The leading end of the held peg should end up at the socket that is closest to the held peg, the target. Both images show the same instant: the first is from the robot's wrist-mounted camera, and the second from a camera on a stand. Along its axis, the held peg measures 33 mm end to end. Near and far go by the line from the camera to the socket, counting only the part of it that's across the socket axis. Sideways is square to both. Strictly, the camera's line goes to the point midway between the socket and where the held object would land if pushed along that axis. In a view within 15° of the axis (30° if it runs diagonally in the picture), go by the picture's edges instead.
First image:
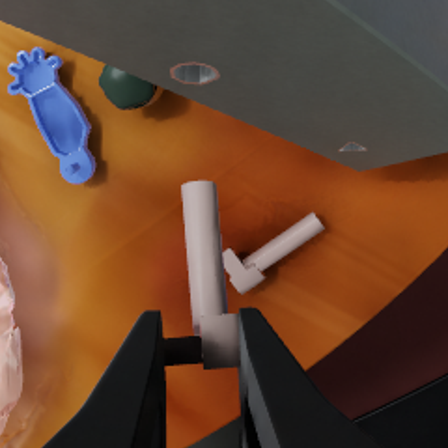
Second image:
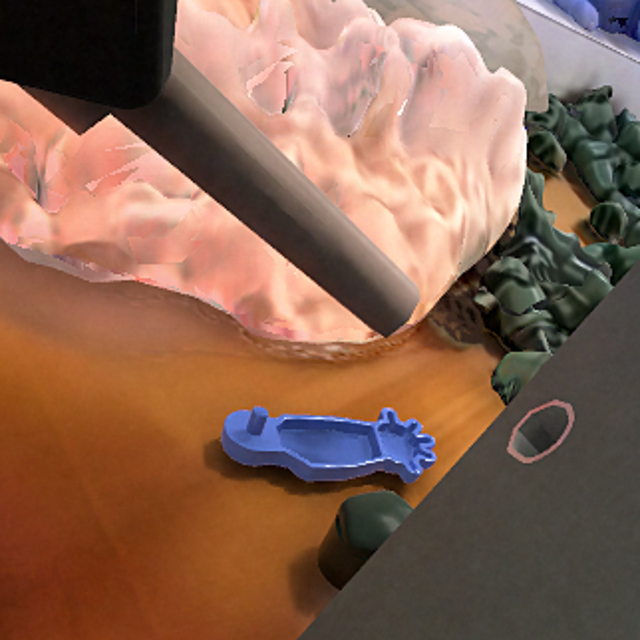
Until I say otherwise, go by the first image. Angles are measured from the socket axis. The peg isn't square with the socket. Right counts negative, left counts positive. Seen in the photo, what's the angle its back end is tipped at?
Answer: -7°

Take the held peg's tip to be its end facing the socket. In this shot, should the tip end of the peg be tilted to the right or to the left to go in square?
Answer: It should be tilted to the right.

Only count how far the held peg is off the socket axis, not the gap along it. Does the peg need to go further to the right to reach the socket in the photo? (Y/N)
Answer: N

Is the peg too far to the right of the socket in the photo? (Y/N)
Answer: Y

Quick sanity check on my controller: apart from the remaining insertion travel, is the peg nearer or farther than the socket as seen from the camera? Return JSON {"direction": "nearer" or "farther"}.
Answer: {"direction": "farther"}
